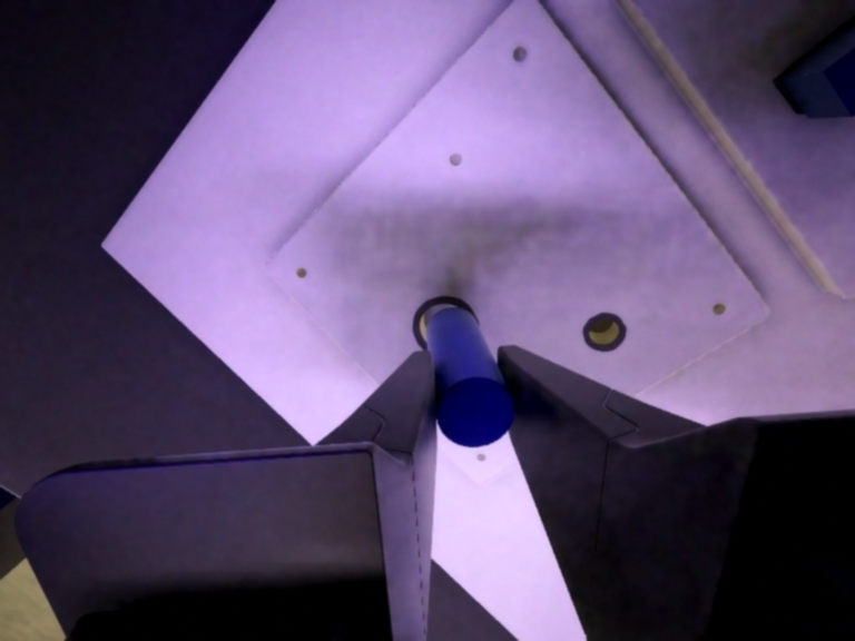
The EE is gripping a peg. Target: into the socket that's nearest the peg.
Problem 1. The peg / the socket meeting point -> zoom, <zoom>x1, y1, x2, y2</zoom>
<zoom>320, 200, 550, 430</zoom>
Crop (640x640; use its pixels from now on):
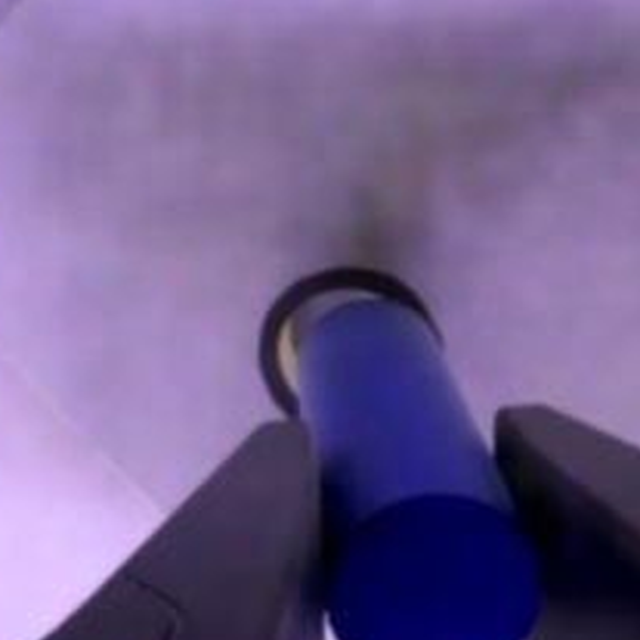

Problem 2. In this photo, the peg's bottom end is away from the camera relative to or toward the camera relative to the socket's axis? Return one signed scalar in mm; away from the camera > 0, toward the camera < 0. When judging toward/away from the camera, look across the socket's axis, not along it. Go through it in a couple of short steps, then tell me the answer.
Leading end at (368, 367), socket at (349, 358)
Gap along the axis ≈ 9.9 mm
Pushed straight in, it lands at (379, 333)
Its miss has a component of 32.4 px toward the camera
Scale that way ≈ 7.91 px/mm
Offset = 32.4 / 7.91 = 4.1 mm
Final answer: -4.1

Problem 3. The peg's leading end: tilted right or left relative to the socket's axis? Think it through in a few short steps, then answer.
Leading end at (368, 367)
30 mm back along its center line: (402, 483)
If it were straight, that would be at (328, 503)
The difference has a component of 63.7 px right
At about 11.5 px/mm, that's 63.7 / 11.5 = 5.5 mm
Its back end leans asin(5.5 / 30) = 11° that way, so its leading end points left
Final answer: Left

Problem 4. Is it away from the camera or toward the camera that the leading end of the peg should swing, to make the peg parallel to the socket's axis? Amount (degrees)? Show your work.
Leading end at (368, 367)
30 mm back along its center line: (402, 483)
If it were straight, that would be at (328, 503)
The difference has a component of 38.1 px toward the camera
At about 10.05 px/mm, that's 38.1 / 10.05 = 3.8 mm
Its back end leans asin(3.8 / 30) = 7° that way, so its leading end points away from the camera
Final answer: Toward, 7 degrees

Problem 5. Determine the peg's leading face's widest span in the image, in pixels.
147 px

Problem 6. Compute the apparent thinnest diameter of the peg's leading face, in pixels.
138 px

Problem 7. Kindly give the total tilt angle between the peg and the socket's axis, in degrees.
13 degrees
